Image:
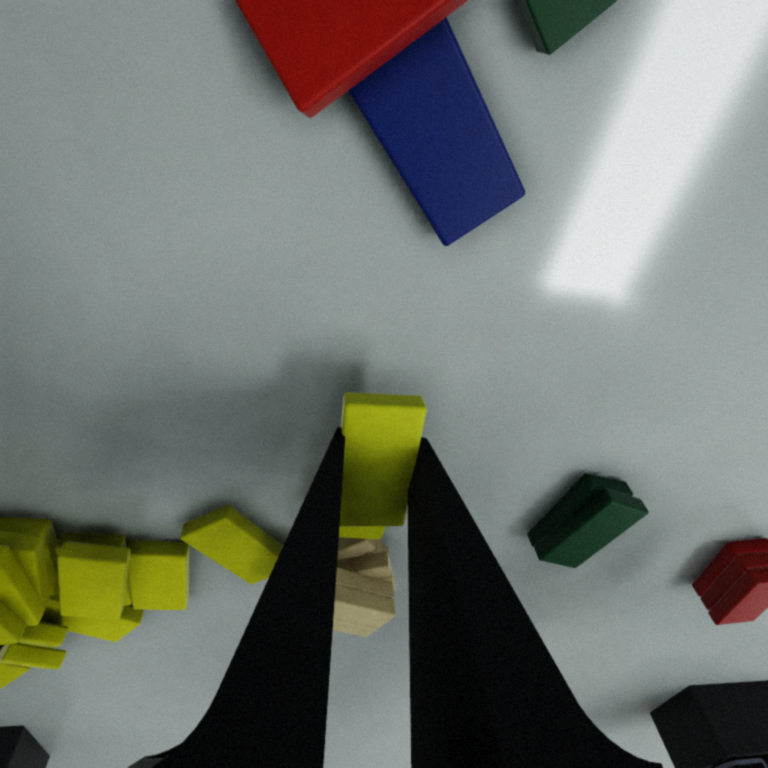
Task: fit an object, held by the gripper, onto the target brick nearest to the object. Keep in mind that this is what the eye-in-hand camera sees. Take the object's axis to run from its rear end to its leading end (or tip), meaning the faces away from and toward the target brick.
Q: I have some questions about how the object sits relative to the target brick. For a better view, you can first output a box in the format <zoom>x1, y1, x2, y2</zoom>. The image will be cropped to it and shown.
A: <zoom>190, 260, 600, 670</zoom>
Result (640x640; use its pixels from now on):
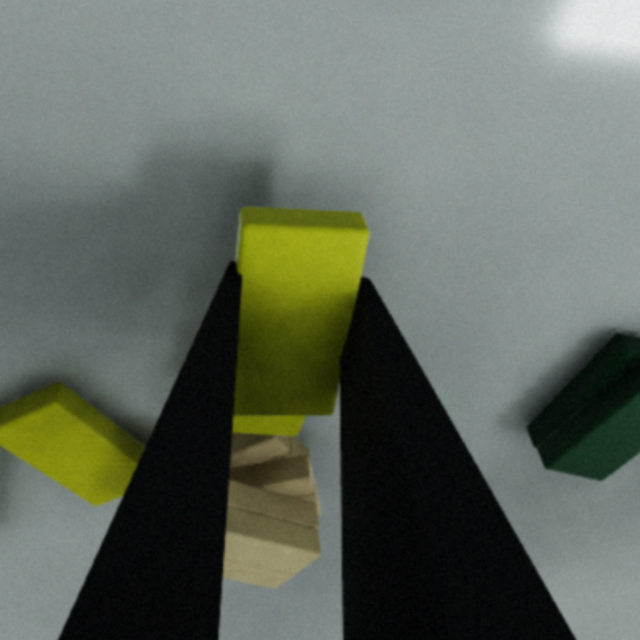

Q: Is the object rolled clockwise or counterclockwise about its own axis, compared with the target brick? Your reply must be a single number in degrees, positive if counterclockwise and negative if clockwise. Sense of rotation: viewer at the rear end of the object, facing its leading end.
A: 7

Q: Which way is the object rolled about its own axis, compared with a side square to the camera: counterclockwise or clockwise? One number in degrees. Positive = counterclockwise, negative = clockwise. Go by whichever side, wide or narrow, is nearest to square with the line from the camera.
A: -15

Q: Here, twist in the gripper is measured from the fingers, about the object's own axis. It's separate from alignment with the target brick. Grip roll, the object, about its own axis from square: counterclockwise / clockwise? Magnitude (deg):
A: Counterclockwise, 6 deg

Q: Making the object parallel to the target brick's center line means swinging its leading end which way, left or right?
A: Right

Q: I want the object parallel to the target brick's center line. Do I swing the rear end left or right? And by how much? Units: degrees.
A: Left, 2 deg

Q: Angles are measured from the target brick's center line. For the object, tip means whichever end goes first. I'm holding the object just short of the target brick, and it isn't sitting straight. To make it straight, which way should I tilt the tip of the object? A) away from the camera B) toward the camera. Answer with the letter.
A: B

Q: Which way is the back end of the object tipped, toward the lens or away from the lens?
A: Toward the lens

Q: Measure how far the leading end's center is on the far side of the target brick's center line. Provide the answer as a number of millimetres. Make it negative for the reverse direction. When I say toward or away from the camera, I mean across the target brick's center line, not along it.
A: -29.0

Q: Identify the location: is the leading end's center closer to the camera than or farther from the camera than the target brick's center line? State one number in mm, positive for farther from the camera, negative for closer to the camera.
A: -29.0

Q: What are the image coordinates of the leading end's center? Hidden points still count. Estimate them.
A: (288, 305)

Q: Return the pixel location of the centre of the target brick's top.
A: (275, 379)

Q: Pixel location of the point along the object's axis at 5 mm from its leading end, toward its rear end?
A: (291, 323)

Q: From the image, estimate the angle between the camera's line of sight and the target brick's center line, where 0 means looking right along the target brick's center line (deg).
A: 53 deg

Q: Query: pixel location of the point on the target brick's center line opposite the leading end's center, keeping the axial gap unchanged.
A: (277, 402)

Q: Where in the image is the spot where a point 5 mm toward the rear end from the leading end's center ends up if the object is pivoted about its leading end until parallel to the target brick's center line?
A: (290, 326)

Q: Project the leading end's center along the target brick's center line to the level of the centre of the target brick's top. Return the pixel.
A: (285, 283)

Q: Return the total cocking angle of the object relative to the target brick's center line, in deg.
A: 10 deg
